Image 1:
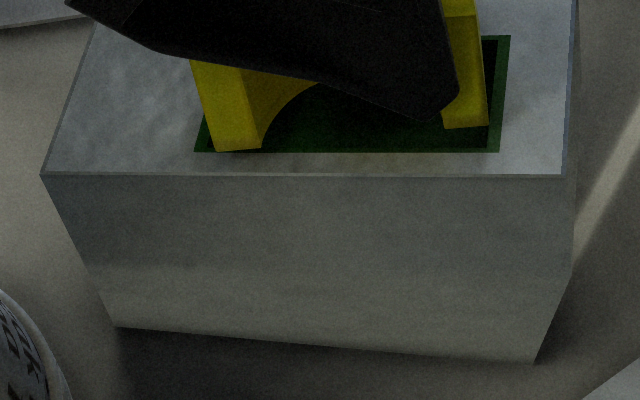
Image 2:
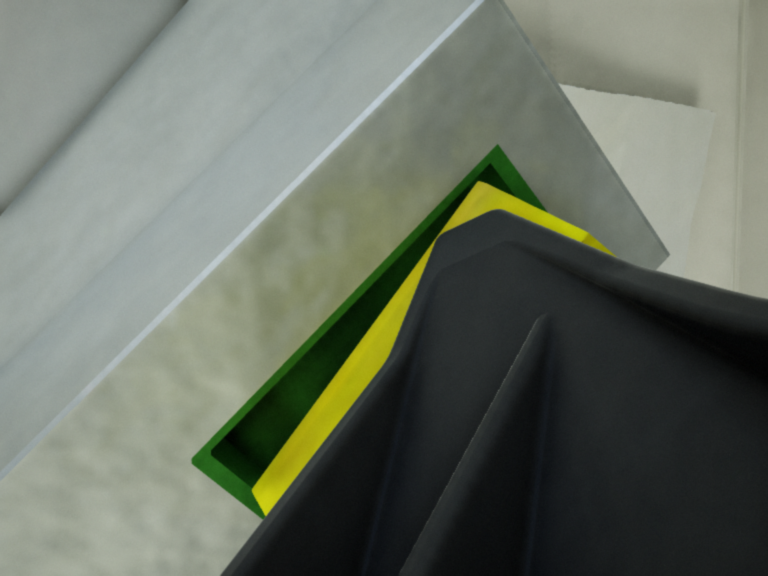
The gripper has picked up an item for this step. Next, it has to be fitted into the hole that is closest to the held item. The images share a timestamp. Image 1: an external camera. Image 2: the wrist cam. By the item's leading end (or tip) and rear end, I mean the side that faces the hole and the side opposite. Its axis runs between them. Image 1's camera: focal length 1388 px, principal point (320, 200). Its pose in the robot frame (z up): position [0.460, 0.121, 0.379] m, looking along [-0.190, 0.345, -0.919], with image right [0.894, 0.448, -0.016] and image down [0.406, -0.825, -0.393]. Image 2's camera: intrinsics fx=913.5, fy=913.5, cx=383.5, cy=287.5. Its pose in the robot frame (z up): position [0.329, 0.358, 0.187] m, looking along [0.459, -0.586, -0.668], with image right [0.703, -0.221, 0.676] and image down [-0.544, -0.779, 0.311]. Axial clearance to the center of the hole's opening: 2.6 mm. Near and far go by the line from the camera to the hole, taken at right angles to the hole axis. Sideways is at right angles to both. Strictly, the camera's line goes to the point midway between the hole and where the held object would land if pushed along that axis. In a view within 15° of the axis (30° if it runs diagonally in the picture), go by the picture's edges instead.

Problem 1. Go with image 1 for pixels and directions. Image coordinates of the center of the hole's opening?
(353, 93)

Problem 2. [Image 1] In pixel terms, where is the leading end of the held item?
(350, 92)

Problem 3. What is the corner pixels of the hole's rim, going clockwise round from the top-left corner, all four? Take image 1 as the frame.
(234, 43), (498, 39), (486, 148), (206, 147)

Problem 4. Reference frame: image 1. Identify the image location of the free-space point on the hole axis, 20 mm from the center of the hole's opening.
(339, 31)

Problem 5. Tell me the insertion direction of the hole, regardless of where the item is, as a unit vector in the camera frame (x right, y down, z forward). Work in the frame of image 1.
[0.17, 0.63, 0.76]

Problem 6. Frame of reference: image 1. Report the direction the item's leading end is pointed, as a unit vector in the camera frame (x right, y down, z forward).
[0.16, 0.65, 0.74]

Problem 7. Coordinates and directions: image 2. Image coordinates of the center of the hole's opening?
(412, 367)

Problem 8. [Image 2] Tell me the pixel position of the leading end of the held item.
(425, 380)

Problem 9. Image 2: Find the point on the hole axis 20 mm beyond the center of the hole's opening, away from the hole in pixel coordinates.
(470, 417)

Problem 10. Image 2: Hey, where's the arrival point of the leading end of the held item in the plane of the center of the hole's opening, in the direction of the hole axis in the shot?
(419, 374)

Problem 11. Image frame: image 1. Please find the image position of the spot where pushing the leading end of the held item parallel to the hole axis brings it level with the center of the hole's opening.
(352, 99)

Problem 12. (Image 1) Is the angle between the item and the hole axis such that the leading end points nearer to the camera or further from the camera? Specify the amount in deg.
nearer, 1°

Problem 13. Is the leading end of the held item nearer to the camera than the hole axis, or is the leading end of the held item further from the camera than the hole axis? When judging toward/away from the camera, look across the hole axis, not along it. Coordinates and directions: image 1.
nearer

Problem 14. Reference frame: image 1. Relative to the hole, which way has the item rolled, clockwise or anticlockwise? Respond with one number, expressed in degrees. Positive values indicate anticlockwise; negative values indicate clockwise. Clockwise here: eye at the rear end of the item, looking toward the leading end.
9

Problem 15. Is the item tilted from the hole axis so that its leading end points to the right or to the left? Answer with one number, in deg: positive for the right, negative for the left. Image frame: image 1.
-1

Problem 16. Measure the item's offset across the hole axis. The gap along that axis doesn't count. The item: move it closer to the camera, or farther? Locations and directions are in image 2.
Closer

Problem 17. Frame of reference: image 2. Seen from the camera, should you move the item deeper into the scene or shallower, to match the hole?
Shallower
